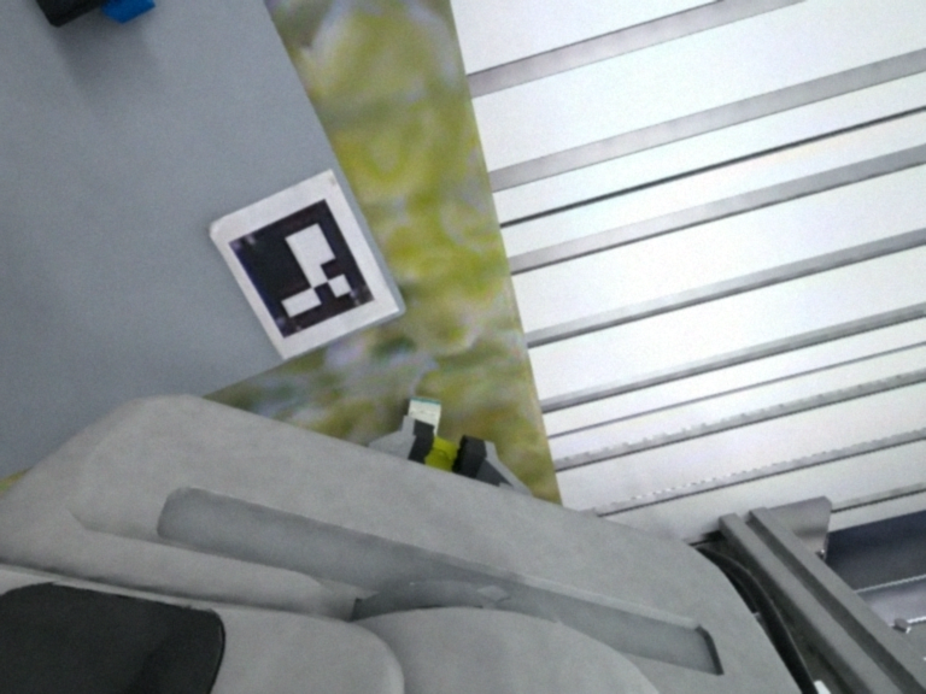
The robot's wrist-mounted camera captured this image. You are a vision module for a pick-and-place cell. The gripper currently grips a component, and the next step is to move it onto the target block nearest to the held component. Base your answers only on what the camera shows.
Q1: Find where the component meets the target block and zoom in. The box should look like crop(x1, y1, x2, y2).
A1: crop(370, 380, 500, 510)
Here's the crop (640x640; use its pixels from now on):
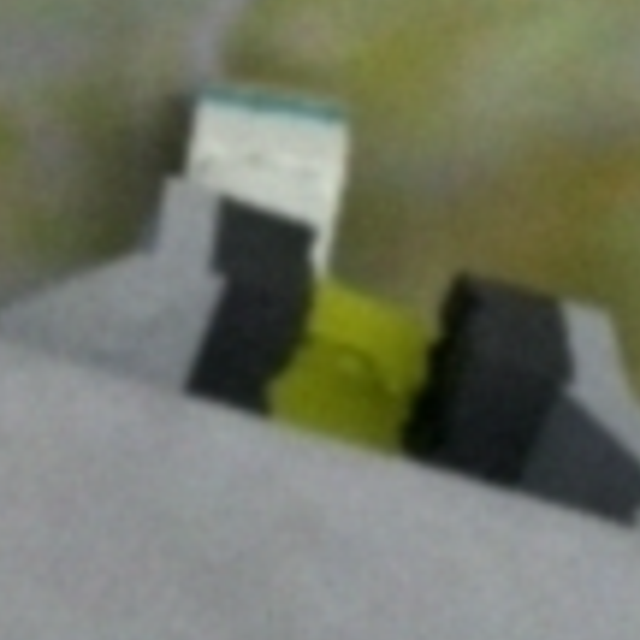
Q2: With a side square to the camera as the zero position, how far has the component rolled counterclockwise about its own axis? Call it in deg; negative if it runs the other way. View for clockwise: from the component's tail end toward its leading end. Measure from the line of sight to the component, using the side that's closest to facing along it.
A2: -26.1
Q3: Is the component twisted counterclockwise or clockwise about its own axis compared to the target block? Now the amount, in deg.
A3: clockwise, 17.4 degrees
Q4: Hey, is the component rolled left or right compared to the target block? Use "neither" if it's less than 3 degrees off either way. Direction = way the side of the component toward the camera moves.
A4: right
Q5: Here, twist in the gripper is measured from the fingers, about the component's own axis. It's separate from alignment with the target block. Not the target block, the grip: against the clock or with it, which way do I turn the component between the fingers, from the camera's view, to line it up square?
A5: against
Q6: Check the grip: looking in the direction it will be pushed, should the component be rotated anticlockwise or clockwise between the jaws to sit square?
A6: It should be rotated anticlockwise between the jaws.
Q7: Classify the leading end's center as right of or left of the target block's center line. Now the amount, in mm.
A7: right, 7.9 mm
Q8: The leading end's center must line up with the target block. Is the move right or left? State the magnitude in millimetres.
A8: left, 7.9 mm
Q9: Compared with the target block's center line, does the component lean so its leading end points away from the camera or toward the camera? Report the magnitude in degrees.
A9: away, 0.3 degrees
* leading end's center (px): (321, 357)
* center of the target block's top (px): (248, 264)
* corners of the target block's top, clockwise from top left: (198, 161), (332, 182), (295, 364), (165, 344)
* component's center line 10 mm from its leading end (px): (319, 417)
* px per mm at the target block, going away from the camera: 8.5
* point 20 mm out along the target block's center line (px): (236, 373)
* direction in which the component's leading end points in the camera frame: [-0.04, -0.32, 0.95]
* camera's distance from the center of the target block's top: 22.4 cm
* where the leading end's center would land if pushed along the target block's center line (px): (324, 269)
